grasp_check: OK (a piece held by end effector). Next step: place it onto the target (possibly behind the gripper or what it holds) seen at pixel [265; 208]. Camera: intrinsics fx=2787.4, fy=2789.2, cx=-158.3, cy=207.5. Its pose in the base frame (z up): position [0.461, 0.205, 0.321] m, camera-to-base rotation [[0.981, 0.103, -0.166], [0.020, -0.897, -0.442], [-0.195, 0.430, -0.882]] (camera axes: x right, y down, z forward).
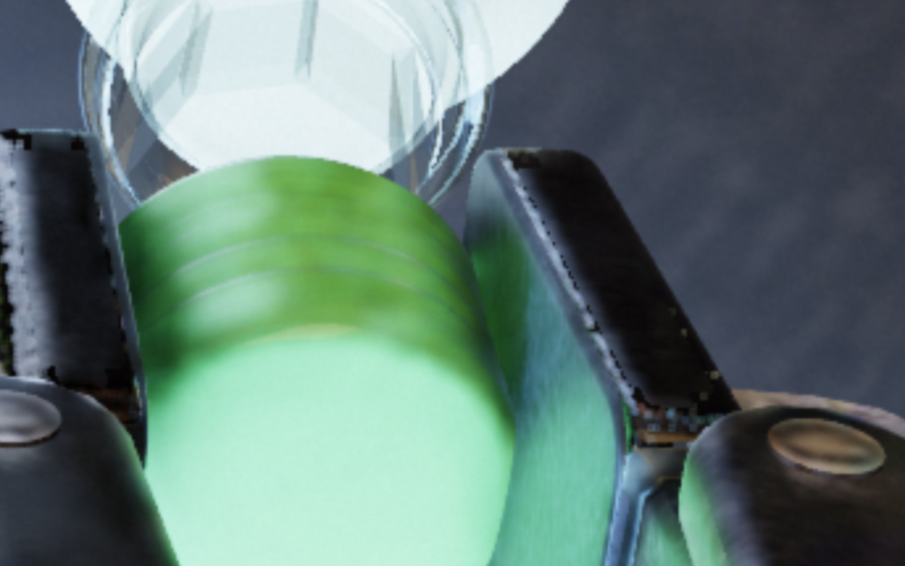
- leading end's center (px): (271, 319)
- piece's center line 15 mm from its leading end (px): (299, 471)
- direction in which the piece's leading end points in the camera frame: [0.02, -0.55, 0.83]
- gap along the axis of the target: 3.2 mm
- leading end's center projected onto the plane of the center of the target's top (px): (274, 295)
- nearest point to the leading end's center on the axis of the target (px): (262, 230)
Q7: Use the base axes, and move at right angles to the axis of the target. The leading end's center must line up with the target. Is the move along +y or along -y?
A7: +y
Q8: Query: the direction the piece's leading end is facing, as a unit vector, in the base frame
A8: [-0.18, 0.13, -0.98]
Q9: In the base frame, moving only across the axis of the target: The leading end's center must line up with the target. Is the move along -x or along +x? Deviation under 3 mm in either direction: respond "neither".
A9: neither
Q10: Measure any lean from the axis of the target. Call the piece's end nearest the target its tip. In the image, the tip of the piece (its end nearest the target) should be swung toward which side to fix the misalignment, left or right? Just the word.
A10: right
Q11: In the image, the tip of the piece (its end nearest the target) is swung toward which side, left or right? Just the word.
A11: left
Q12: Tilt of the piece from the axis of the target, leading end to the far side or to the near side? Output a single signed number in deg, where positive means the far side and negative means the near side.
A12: -7.1
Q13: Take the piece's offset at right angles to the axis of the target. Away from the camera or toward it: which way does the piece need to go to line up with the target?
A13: toward
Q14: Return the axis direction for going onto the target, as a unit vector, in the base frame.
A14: [0.00, 0.00, -1.00]
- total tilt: 12.5 deg
